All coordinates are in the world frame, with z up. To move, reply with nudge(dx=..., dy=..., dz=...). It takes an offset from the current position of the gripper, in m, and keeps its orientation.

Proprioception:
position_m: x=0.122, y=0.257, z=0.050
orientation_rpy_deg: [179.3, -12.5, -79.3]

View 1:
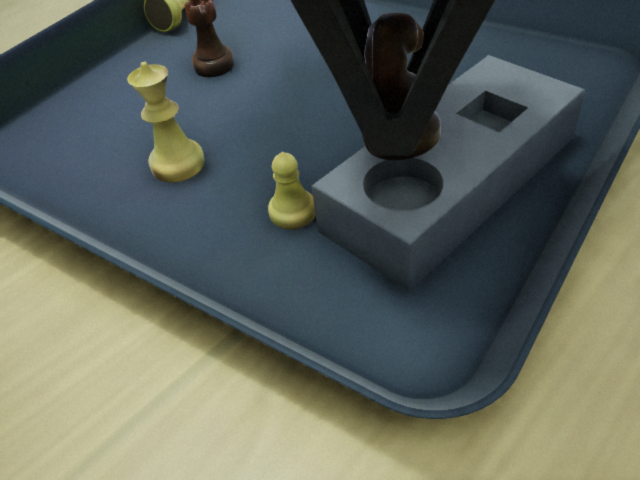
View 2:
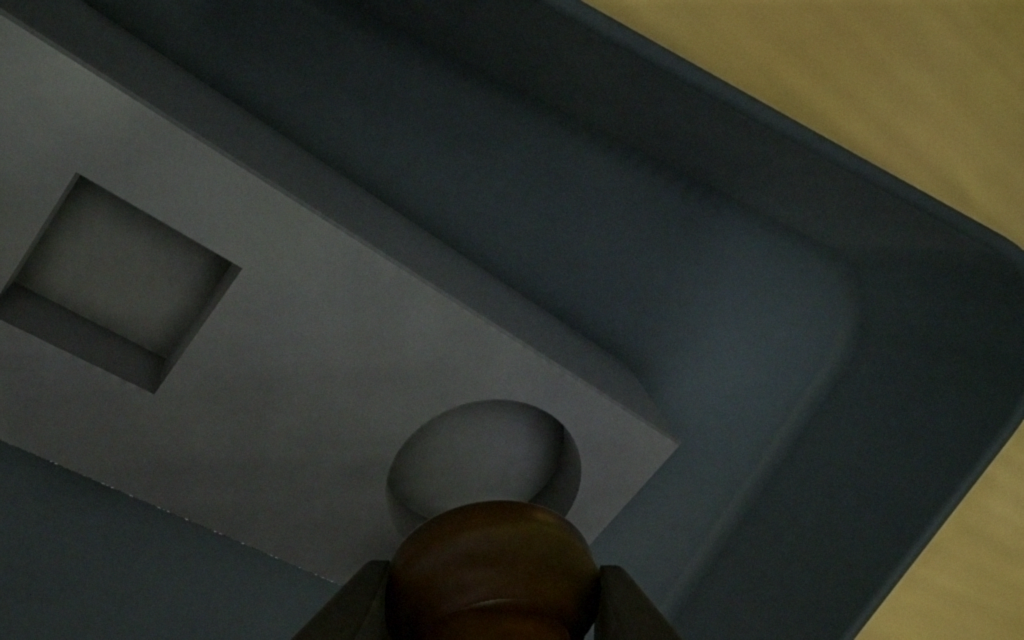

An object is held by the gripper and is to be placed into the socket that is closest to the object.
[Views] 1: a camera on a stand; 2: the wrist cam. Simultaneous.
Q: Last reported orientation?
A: [179.3, -12.5, -79.3]

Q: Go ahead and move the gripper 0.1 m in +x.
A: nudge(dx=0.100, dy=0.000, dz=0.000)

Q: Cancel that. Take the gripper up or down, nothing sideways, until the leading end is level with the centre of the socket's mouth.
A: nudge(dx=0.000, dy=0.000, dz=-0.019)
